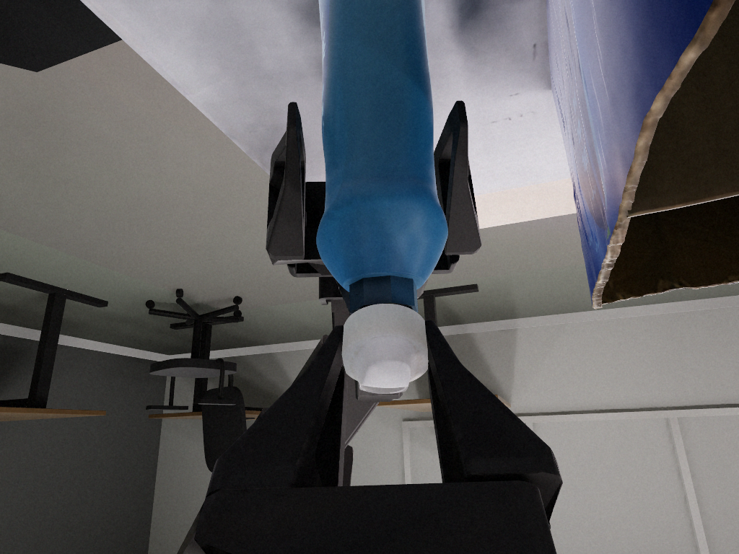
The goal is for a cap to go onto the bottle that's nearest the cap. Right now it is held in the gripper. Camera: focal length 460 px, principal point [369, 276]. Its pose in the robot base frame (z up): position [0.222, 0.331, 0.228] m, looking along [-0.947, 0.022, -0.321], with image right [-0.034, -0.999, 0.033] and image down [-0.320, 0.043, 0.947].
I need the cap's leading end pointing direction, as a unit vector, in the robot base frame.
[-0.44, -0.02, -0.90]
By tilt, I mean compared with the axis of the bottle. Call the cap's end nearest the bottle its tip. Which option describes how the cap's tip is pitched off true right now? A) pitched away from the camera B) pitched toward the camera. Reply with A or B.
A
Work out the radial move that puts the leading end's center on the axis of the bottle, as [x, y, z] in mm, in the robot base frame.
[-0.4, -0.1, 0.0]
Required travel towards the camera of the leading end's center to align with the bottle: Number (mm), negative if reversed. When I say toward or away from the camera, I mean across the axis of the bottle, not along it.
-0.4
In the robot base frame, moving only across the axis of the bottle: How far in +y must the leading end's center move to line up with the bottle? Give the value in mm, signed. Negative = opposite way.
-0.1
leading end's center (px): [385, 331]
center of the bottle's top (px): [384, 312]
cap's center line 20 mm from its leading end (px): [386, 377]
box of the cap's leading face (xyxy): [343, 303, 426, 355]
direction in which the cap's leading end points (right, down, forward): [0.01, -0.71, 0.70]
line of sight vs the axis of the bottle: 76 degrees
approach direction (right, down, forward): [-0.03, -0.95, 0.32]
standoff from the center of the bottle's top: 7.6 mm
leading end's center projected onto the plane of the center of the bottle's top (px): [384, 311]
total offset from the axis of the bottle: 0.4 mm
